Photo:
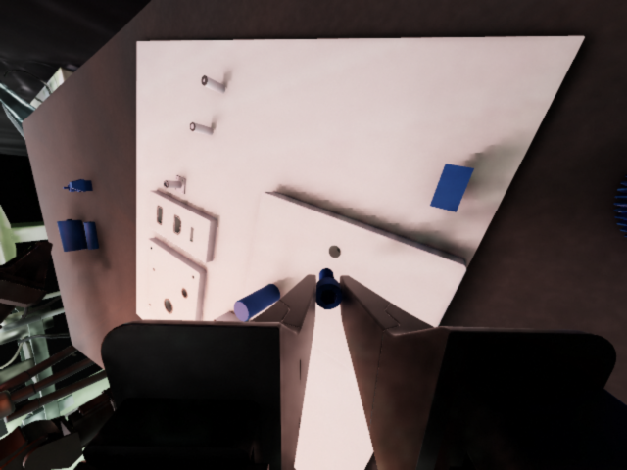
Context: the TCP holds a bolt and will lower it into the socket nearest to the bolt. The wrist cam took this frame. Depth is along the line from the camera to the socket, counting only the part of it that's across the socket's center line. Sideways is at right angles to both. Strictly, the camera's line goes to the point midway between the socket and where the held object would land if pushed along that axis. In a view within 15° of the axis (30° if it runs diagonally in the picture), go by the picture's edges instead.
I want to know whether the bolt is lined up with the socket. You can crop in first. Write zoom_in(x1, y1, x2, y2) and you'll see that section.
zoom_in(280, 200, 390, 310)
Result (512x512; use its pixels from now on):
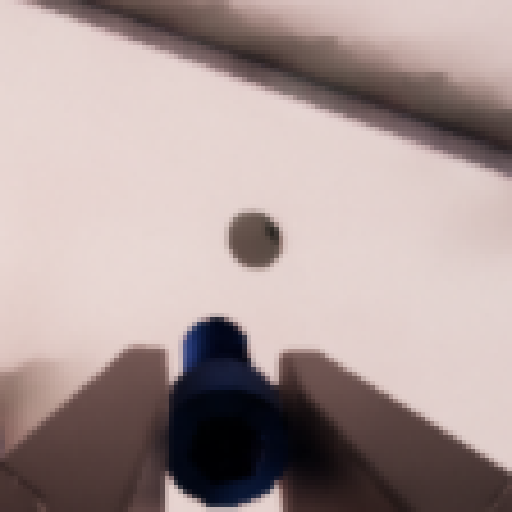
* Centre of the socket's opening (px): (254, 240)
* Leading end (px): (215, 346)
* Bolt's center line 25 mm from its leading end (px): (224, 434)
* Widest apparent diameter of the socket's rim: 59 px
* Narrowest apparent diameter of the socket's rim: 52 px
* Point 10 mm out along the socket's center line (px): (225, 255)
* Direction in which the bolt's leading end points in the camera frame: [0.02, -0.18, 0.98]
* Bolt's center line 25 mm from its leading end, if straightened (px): (107, 421)
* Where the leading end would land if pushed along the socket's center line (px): (308, 281)
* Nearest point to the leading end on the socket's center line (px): (151, 294)
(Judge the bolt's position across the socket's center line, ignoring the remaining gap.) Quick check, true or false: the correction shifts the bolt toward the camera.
False
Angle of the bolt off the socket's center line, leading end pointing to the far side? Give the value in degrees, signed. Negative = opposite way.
23
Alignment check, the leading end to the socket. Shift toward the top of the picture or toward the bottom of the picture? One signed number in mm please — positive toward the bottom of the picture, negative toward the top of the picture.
-9.5
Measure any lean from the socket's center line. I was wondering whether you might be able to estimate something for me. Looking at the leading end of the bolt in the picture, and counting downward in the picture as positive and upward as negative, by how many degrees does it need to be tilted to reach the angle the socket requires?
+16°
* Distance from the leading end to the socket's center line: 10.4 mm
